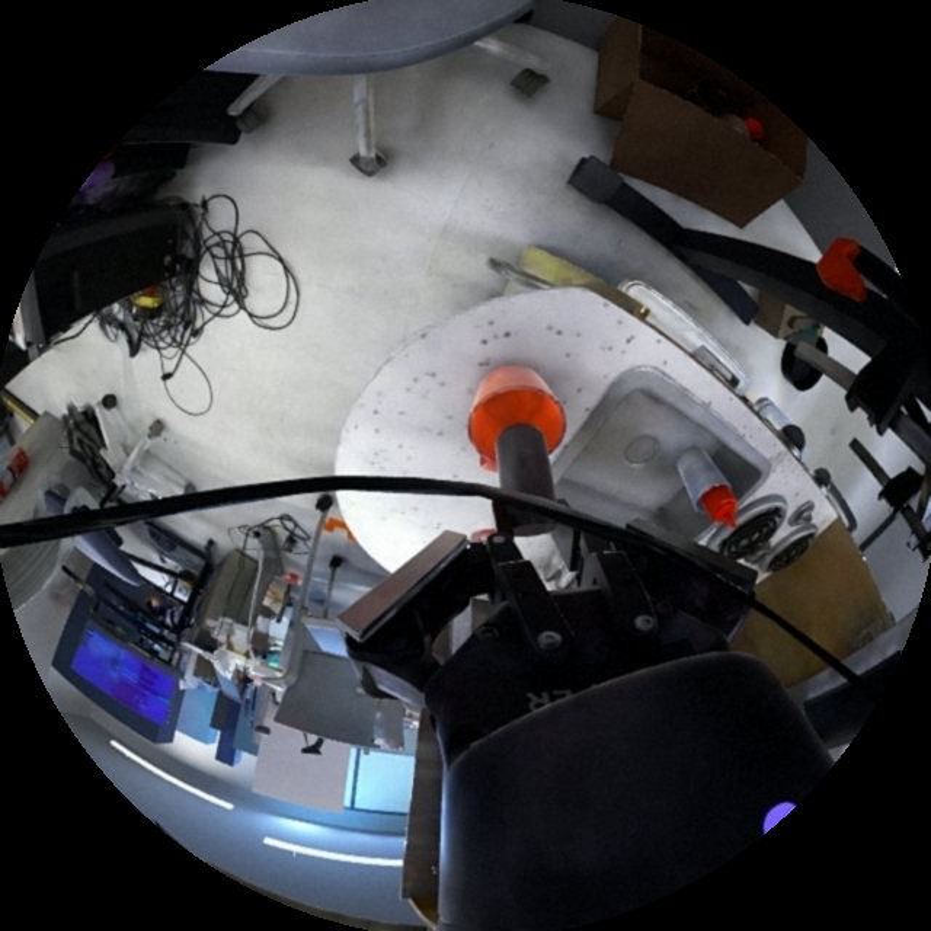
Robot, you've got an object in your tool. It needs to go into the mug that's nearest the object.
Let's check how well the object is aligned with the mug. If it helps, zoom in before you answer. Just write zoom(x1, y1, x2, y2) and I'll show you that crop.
zoom(390, 320, 630, 560)
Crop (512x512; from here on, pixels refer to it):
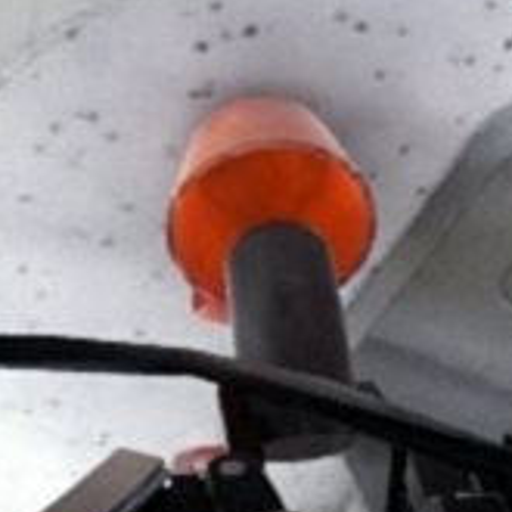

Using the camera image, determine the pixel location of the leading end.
(276, 245)

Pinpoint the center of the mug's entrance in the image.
(272, 234)

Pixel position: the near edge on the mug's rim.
(259, 149)

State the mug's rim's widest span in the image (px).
196 px

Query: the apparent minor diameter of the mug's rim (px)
158 px

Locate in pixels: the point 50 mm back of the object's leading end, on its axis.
(301, 429)

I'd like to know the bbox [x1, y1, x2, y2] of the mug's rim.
[173, 149, 369, 307]

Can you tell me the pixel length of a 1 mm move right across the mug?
3.7

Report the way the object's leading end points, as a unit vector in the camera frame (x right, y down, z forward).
[-0.05, -0.89, 0.46]

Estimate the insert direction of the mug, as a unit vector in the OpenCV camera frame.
[0.04, -0.68, 0.74]

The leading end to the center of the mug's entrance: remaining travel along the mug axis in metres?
0.0046 m

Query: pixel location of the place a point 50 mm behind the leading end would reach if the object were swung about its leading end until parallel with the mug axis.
(295, 391)

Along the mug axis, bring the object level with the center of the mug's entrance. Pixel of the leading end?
(274, 235)

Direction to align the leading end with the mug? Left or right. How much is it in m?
left, 0.0006 m

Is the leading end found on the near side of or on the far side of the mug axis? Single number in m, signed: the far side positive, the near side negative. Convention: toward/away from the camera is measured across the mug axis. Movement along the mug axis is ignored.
+0.0003

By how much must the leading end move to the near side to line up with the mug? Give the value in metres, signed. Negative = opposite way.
+0.0003

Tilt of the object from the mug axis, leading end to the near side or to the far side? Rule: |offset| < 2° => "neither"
near side

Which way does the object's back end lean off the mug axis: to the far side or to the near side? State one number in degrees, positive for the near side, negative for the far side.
-20.9

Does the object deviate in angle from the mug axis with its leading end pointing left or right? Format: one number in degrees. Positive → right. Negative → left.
-0.5
